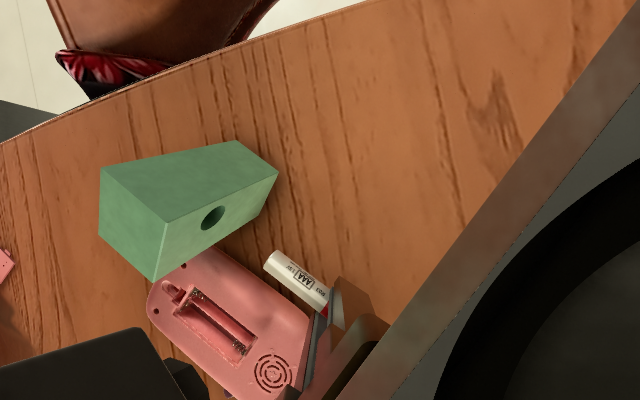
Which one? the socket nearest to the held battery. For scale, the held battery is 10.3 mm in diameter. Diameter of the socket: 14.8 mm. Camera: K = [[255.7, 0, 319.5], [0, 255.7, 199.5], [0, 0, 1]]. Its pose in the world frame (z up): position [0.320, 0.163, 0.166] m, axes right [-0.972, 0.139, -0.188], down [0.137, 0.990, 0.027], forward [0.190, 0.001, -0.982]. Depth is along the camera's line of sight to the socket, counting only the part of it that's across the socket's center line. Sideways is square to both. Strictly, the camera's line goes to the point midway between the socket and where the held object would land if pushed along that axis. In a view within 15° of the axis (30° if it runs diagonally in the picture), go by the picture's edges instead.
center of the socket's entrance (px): [213, 217]
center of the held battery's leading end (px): [270, 258]
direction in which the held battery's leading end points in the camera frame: [-0.81, -0.56, 0.18]
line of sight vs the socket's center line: 66.9°
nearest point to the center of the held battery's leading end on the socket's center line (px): [268, 262]
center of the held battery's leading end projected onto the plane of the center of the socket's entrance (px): [214, 213]
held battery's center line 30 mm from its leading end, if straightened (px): [323, 301]

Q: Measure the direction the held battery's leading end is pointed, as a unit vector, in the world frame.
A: [0.75, -0.67, -0.04]

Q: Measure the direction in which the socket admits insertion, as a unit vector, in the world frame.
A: [0.72, -0.70, 0.00]

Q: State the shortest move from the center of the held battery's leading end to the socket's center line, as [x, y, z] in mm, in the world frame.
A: [1.9, 1.9, -1.3]

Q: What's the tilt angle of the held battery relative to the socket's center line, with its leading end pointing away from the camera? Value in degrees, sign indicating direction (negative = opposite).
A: 3.1

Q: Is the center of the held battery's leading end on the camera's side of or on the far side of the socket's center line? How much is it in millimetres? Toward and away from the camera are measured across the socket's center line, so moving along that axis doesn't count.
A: camera's side, 2 mm
